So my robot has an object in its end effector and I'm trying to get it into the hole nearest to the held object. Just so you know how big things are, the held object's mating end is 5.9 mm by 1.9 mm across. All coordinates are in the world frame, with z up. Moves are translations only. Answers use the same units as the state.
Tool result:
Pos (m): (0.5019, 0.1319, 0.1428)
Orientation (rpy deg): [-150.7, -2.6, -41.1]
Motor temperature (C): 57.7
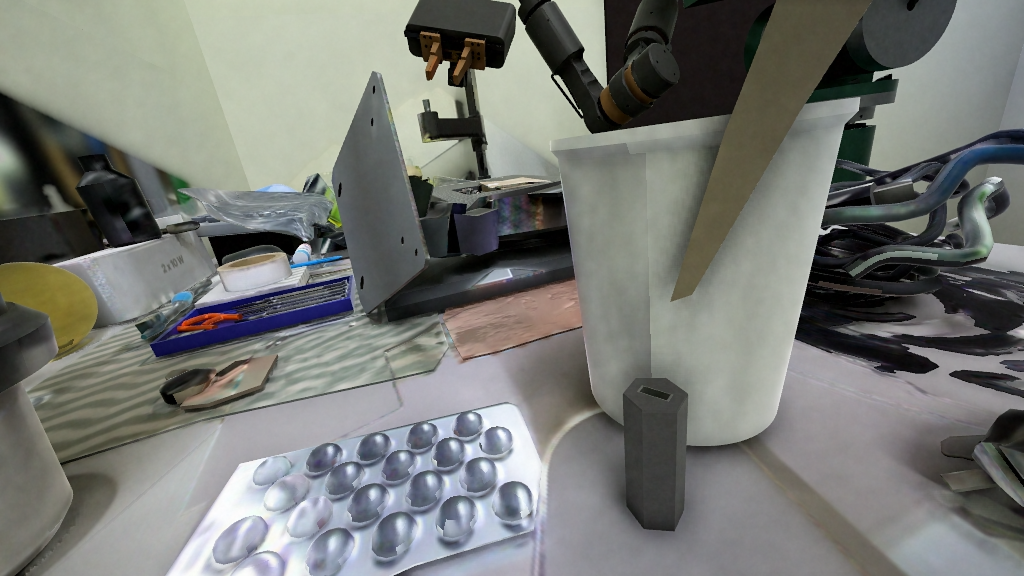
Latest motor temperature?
57.7 C

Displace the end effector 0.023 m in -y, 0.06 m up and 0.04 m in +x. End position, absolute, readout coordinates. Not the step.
(0.5419, 0.1089, 0.2028)

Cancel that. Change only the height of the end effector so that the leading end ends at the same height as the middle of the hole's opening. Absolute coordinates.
(0.5019, 0.1319, 0.1213)
